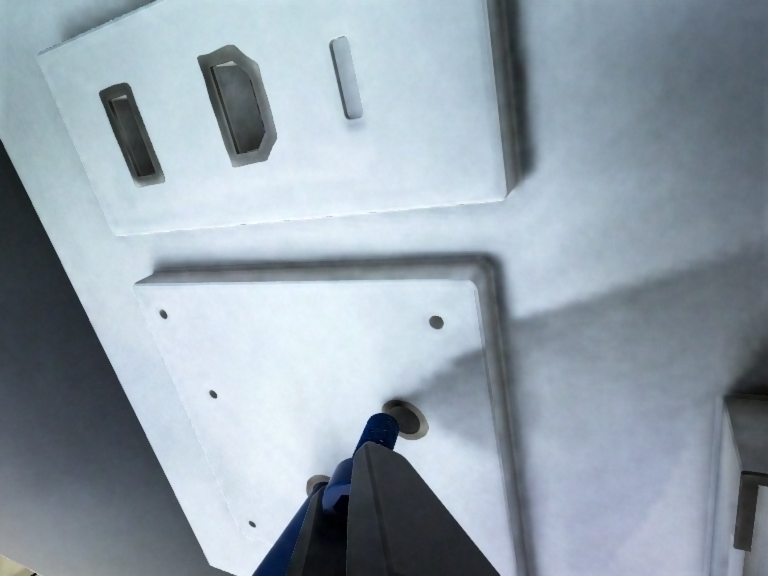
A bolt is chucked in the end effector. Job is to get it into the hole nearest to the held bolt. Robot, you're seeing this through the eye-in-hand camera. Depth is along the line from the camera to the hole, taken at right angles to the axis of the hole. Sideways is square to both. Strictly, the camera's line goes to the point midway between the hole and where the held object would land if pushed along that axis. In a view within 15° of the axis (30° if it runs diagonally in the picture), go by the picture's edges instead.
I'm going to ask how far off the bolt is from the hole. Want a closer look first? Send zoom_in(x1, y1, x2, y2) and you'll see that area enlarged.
zoom_in(350, 380, 450, 480)
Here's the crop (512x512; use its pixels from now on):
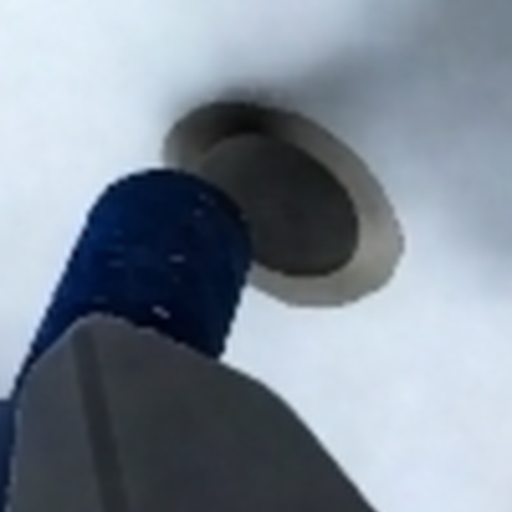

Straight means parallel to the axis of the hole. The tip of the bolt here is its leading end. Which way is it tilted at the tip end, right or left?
left

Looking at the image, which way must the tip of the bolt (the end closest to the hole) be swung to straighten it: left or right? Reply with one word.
right

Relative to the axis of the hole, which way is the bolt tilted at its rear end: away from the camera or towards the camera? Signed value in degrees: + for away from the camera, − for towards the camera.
-14

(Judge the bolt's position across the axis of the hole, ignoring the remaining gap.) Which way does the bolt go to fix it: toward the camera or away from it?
Toward the camera, 1.6 mm.
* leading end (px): [171, 236]
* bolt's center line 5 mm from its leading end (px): [148, 296]
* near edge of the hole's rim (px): [311, 154]
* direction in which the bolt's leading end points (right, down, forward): [0.21, -0.30, 0.93]
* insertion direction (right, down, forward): [0.42, -0.42, 0.80]
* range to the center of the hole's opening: 12.5 cm
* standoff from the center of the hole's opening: 4.1 mm
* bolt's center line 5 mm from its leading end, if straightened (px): [126, 305]
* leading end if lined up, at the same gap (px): [245, 261]
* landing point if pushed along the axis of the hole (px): [204, 183]
